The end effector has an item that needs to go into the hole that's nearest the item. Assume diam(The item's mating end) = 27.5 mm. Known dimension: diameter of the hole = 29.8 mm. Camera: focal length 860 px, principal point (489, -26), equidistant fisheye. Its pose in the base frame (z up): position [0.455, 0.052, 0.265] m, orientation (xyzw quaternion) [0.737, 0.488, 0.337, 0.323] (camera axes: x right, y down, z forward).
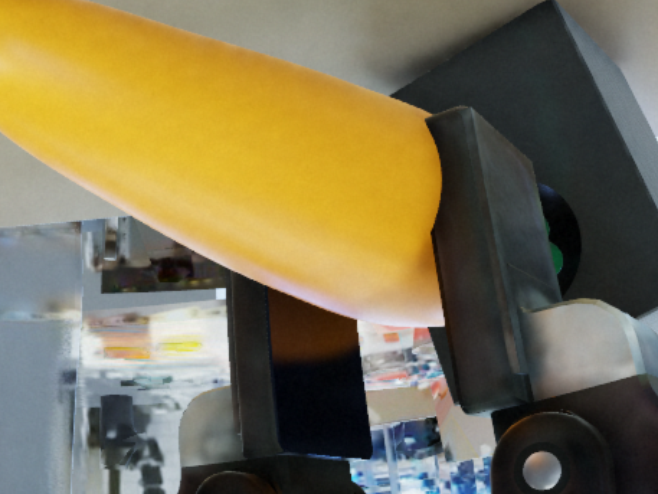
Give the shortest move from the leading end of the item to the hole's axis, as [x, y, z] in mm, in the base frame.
[0.3, -1.6, -2.9]
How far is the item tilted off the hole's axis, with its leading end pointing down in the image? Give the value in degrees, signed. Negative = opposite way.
0
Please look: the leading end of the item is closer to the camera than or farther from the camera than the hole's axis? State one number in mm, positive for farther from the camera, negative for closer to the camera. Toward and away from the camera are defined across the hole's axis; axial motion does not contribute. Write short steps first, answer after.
Leading end at (514, 259), hole at (511, 250)
Gap along the axis ≈ 3.2 mm
Pushed straight in, it lands at (521, 262)
Its miss has a component of 13.6 px closer to the camera
Scale that way ≈ 4.46 px/mm
Offset = 13.6 / 4.46 = 3.0 mm
Answer: -3.0
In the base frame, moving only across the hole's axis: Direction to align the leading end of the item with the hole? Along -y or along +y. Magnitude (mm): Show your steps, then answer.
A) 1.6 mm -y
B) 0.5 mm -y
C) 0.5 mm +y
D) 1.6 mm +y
Move down in the image ≈ -1.4 mm, along [0.10, -0.58, 0.81]
Move farther from the camera ≈ 3.0 mm, along [0.14, -0.80, -0.59]
y: -1.4 × -0.58 + 3.0 × -0.8 = -1.6 mm
Answer: A
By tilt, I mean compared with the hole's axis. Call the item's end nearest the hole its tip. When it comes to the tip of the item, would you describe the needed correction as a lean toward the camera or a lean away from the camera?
Toward
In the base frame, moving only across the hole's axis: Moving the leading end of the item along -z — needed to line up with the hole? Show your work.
Move down in the image ≈ -1.4 mm, along [0.10, -0.58, 0.81]
Move farther from the camera ≈ 3.0 mm, along [0.14, -0.80, -0.59]
z: -1.4 × 0.81 + 3.0 × -0.59 = -2.9 mm
Answer: Yes
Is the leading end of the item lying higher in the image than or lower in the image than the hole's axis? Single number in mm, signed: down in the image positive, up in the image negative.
1.4
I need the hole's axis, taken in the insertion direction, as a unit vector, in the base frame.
[0.99, 0.17, 0.00]
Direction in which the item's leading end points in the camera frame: [0.34, 0.41, 0.85]
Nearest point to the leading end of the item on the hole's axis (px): (504, 247)
